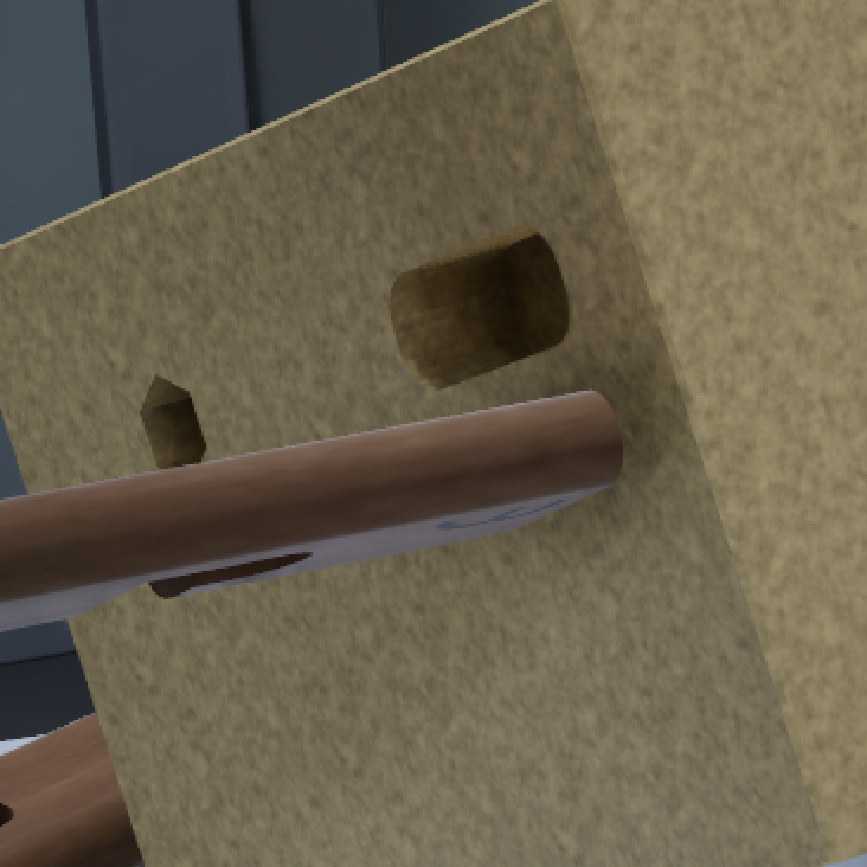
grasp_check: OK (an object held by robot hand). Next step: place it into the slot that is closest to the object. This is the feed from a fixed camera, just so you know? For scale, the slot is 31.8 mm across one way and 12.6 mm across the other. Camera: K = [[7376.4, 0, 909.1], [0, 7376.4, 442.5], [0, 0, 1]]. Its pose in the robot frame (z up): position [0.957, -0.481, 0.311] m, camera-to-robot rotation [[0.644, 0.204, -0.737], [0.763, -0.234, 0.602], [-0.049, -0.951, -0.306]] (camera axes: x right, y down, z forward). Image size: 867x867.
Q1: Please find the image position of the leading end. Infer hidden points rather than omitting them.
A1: [548, 462]
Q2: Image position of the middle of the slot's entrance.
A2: [478, 309]
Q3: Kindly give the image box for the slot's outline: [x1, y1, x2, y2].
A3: [390, 225, 568, 391]
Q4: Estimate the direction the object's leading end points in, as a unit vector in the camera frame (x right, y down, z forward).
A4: [0.81, -0.16, 0.56]
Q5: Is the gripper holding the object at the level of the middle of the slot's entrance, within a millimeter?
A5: No
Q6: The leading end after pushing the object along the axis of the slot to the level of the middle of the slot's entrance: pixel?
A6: [598, 447]
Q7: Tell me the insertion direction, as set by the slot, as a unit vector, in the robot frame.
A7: [0.00, 1.00, 0.00]
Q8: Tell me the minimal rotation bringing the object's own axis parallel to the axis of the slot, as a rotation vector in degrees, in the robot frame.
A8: [3, 0, 5]
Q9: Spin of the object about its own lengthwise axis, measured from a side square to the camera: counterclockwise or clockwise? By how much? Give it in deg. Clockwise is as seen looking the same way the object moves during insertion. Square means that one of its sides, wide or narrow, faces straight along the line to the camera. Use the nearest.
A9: Counterclockwise, 7.6°
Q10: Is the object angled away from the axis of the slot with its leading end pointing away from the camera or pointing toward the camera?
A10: Toward
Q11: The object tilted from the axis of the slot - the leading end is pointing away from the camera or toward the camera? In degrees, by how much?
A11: Toward, 3.1°
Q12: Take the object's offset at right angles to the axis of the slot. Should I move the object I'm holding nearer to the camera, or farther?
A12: I should move it farther.
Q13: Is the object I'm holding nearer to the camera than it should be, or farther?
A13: It's nearer than it should be.
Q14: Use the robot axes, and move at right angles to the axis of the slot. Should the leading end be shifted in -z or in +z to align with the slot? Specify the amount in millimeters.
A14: +z, 11 mm
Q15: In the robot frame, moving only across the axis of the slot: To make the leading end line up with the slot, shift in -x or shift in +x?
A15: -x
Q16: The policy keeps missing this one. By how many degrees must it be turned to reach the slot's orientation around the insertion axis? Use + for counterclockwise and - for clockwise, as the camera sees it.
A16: -2.7°
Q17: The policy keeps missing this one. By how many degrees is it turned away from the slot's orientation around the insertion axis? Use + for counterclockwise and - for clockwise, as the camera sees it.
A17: 2.7°
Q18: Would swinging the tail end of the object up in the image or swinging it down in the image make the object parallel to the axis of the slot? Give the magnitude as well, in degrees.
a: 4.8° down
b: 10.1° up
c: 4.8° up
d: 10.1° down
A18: a
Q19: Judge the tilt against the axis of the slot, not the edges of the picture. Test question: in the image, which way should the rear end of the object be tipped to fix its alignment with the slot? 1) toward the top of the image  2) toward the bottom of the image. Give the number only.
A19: 2
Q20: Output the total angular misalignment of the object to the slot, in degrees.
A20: 5.7°
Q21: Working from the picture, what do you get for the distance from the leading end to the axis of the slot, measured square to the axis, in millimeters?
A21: 21 mm
